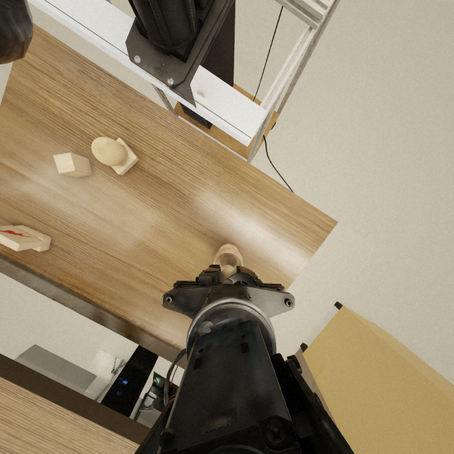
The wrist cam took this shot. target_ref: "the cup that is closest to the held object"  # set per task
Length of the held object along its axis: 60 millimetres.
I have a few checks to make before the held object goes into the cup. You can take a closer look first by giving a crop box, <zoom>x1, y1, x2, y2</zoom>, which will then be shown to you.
<zoom>170, 210, 270, 310</zoom>
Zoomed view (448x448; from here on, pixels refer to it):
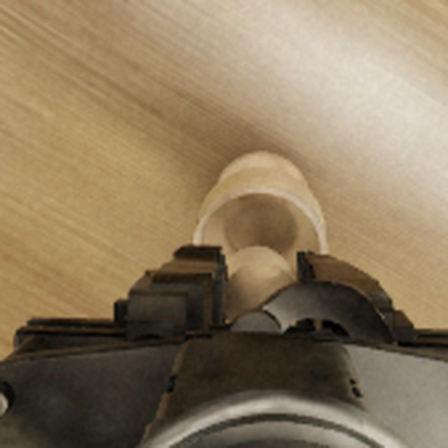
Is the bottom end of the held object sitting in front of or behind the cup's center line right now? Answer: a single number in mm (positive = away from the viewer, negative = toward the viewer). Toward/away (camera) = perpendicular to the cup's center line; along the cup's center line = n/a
9
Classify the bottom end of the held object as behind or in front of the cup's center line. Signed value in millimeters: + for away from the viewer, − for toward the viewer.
9
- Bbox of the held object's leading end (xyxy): [220, 246, 292, 322]
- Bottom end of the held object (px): (256, 283)
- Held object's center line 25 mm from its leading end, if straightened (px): (254, 323)
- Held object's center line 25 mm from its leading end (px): (258, 290)
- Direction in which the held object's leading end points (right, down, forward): [-0.02, 0.24, 0.97]
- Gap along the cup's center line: 7 mm
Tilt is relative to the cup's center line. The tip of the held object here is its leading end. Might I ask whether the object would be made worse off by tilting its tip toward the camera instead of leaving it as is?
No
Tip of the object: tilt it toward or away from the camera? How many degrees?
Toward, 23°
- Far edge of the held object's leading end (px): (255, 322)
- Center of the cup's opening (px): (260, 250)
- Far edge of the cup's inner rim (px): (257, 306)
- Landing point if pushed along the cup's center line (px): (257, 274)
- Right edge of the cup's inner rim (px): (320, 253)
